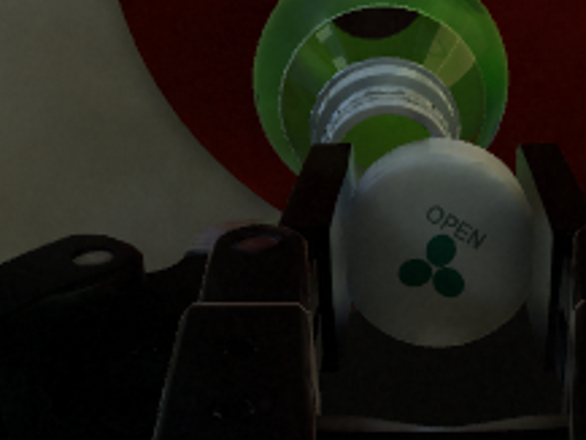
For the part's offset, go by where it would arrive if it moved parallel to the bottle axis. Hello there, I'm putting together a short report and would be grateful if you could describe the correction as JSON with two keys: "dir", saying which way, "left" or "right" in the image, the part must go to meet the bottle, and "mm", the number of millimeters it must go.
{"dir": "left", "mm": 7.2}
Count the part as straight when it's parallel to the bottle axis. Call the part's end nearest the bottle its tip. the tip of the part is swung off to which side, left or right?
right
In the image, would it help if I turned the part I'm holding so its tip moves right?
No
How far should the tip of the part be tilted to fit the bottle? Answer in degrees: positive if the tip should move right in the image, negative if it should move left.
-3.2°
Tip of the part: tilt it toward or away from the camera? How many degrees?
Toward, 12.3°
